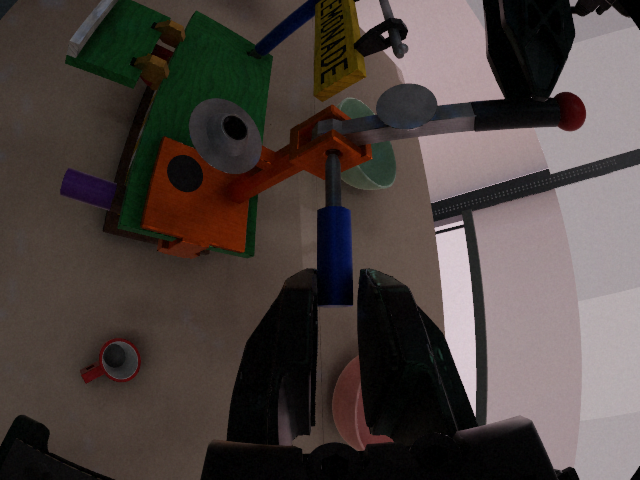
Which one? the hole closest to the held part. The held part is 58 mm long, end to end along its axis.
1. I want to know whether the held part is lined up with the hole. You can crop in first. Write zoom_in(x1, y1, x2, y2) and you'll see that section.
zoom_in(240, 120, 380, 260)
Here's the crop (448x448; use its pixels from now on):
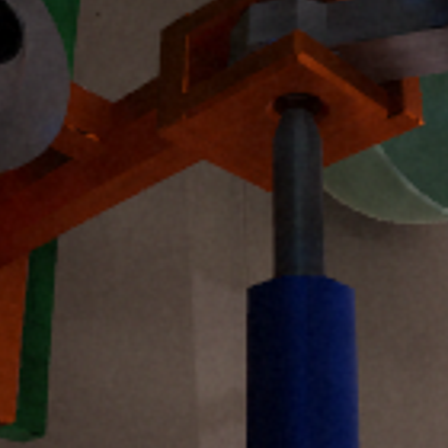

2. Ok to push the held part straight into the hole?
Not yet. Shift the held part 4.7 mm further from the camera. Then slide it straight in.

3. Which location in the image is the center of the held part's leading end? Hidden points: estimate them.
x=296, y=114

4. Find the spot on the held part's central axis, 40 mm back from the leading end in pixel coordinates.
x=301, y=428

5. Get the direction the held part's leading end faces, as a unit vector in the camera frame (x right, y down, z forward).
[0.00, -0.96, 0.29]

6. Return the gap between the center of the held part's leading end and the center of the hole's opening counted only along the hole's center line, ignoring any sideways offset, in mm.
3.7 mm

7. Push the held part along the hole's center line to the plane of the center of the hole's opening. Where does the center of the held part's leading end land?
x=296, y=89

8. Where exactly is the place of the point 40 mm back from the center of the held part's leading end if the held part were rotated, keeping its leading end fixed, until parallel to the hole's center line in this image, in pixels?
x=301, y=428
